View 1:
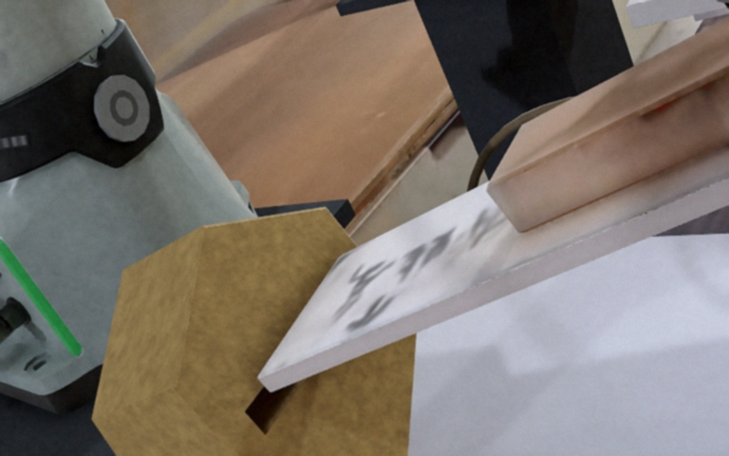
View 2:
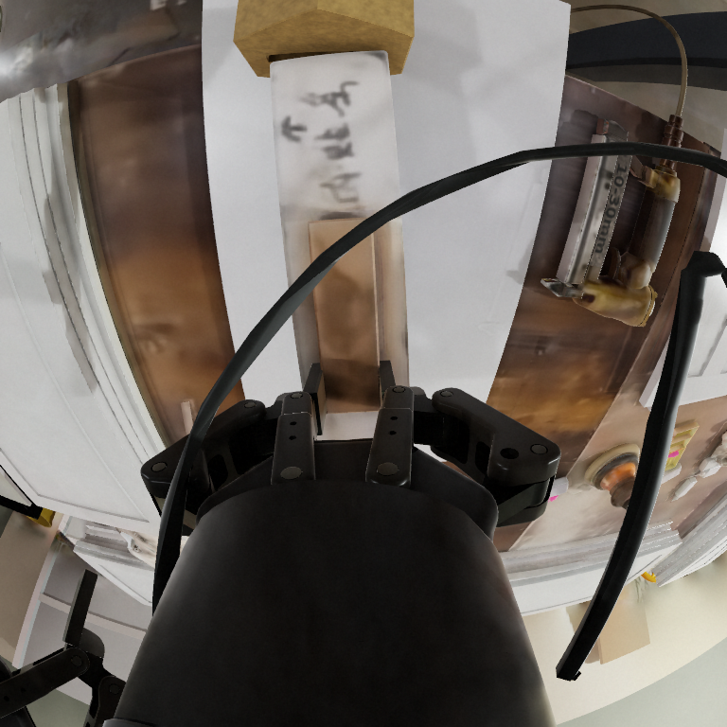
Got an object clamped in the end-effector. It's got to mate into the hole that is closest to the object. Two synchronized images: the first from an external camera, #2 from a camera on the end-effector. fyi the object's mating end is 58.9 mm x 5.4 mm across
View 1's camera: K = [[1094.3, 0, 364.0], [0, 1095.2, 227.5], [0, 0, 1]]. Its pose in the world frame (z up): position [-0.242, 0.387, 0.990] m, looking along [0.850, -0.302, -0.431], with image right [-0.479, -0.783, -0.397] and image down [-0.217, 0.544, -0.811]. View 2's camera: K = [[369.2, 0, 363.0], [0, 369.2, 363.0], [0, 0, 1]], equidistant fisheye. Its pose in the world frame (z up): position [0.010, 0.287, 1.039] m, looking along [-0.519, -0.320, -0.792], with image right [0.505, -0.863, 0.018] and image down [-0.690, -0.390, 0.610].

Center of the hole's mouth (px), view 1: [309, 349]
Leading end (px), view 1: [305, 320]
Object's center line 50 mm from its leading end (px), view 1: [427, 265]
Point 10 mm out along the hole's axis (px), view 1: [330, 342]
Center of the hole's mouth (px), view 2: [325, 55]
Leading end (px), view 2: [328, 55]
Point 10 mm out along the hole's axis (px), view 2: [324, 70]
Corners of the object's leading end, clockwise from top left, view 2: [270, 61], [387, 50], [386, 54], [272, 65]
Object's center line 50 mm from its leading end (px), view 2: [334, 143]
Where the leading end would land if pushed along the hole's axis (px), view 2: [328, 48]
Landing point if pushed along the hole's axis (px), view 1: [295, 324]
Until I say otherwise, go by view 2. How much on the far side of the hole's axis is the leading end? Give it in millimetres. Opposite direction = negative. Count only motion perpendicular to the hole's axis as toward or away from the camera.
-8.6
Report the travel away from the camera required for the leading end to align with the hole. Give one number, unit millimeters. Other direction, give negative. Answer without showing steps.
+8.6
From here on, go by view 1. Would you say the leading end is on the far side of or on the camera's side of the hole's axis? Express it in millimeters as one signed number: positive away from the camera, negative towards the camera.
-1.6
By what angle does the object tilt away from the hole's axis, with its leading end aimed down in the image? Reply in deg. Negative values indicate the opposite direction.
+2
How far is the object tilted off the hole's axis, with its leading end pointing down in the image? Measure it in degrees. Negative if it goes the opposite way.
+2
